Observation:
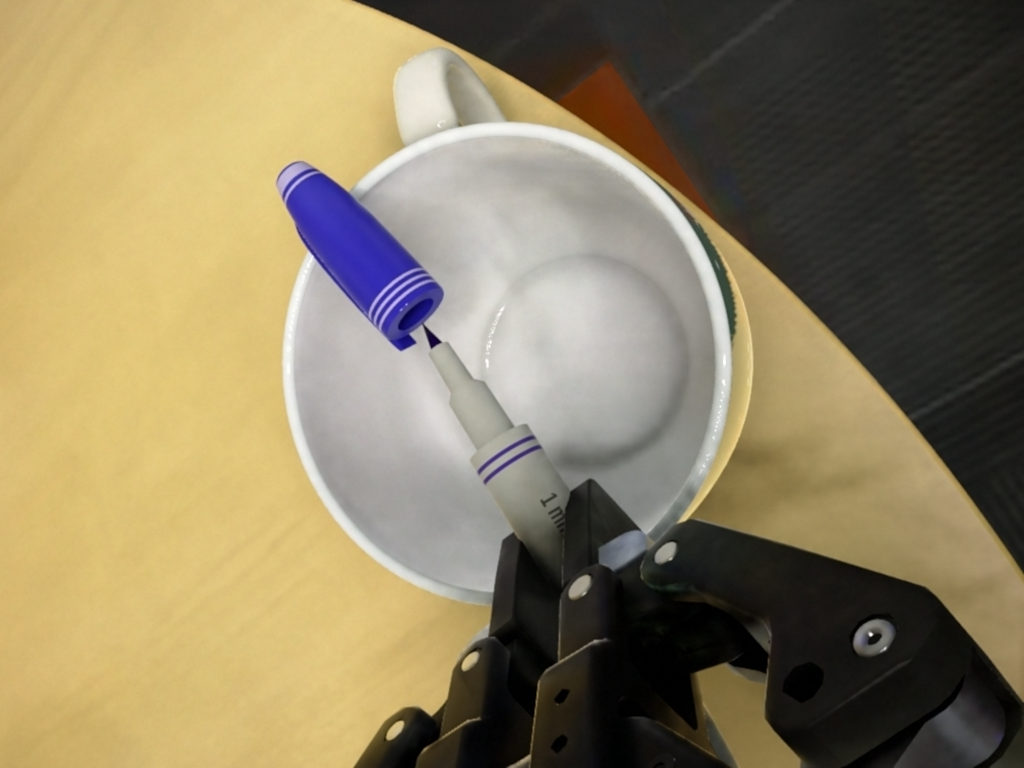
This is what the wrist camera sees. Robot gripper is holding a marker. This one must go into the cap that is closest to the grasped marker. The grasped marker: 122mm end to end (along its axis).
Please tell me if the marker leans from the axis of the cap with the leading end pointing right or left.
right
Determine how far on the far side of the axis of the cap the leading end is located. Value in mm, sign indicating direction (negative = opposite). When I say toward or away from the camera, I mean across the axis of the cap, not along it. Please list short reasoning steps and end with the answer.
Leading end at (421, 321), cap at (415, 314)
Gap along the axis ≈ 2.8 mm
Pushed straight in, it lands at (413, 313)
Its miss has a component of 2.1 px closer to the camera
Scale that way ≈ 1.4 px/mm
Offset = 2.1 / 1.4 = 1.5 mm
=> -1.5
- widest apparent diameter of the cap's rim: 46 px
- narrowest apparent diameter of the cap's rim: 15 px
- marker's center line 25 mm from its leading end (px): (476, 407)
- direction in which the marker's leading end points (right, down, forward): [-0.54, -0.81, 0.22]
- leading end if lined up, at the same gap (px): (423, 322)
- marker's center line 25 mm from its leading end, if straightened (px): (489, 397)
